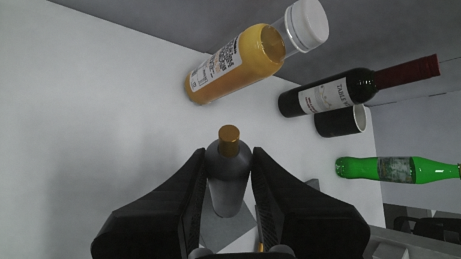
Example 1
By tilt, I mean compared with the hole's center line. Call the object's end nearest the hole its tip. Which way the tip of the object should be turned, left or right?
It should be turned to the left.

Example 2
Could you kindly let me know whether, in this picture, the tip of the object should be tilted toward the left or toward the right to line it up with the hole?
The tip should be tilted toward the left.

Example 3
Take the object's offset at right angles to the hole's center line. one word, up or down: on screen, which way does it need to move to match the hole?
up

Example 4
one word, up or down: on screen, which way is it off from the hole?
down

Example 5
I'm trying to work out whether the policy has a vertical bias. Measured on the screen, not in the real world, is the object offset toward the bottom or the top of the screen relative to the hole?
Bottom

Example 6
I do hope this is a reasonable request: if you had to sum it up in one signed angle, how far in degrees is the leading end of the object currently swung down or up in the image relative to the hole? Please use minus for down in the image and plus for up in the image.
-9°

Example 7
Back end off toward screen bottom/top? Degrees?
Toward screen top, 9°

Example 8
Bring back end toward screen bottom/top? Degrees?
Toward screen bottom, 9°
